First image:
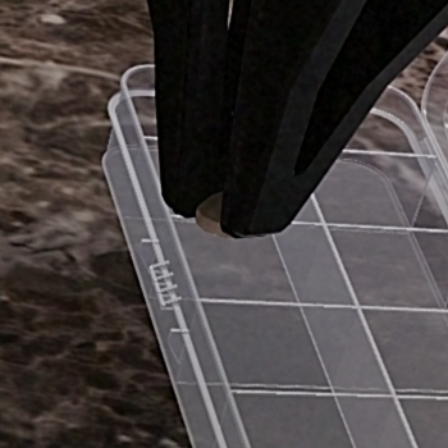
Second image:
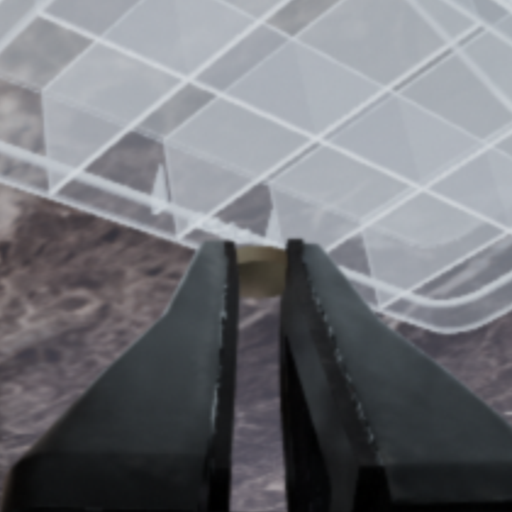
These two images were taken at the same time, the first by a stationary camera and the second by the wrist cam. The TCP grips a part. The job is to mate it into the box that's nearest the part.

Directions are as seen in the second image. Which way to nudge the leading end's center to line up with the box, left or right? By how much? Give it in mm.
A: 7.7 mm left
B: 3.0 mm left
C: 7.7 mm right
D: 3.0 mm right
C
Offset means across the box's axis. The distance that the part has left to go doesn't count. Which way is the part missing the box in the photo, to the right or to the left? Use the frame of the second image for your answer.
It's missing it to the left.
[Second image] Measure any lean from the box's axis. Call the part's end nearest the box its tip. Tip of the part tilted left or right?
Right
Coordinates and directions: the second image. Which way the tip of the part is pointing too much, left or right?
It points too much to the right.
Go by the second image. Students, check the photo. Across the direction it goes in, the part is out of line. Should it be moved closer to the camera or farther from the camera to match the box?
Closer
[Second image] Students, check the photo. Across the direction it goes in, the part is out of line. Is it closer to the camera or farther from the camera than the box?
Farther
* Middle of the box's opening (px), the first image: [262, 261]
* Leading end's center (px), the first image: [226, 228]
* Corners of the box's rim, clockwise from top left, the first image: [171, 217], [323, 225], [355, 305], [199, 298]
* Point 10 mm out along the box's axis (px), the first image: [275, 217]
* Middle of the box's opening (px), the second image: [300, 213]
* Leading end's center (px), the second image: [259, 256]
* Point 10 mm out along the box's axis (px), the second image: [312, 268]
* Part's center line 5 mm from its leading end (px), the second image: [259, 284]
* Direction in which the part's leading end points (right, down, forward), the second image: [-0.01, -0.88, 0.48]
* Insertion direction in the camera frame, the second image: [-0.16, -0.87, 0.47]
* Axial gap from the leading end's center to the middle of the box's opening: 4.8 mm
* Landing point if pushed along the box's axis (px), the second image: [254, 230]
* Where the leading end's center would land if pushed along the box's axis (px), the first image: [220, 248]
